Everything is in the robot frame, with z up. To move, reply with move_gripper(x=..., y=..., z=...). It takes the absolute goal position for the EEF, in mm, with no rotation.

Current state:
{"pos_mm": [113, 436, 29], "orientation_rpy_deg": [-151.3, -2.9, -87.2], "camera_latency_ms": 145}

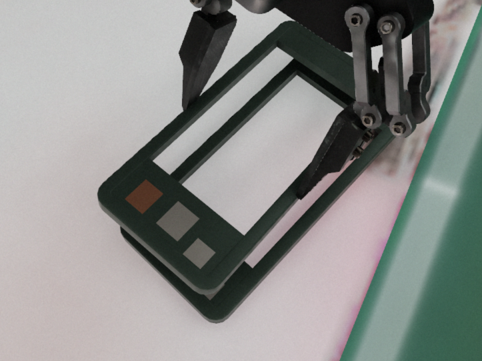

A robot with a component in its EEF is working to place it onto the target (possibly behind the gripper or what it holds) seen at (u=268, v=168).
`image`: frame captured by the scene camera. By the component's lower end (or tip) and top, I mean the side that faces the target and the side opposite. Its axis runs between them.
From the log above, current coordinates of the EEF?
[113, 436, 29]
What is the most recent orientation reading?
[-151.3, -2.9, -87.2]
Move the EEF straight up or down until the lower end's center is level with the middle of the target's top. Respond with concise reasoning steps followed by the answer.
Now at [113, 436, 29]
Move by [0, 0, -20]
x: 113 + 0 = 113
y: 436 + 0 = 436
z: 29 - 20 = 9
So: move_gripper(x=113, y=436, z=9)
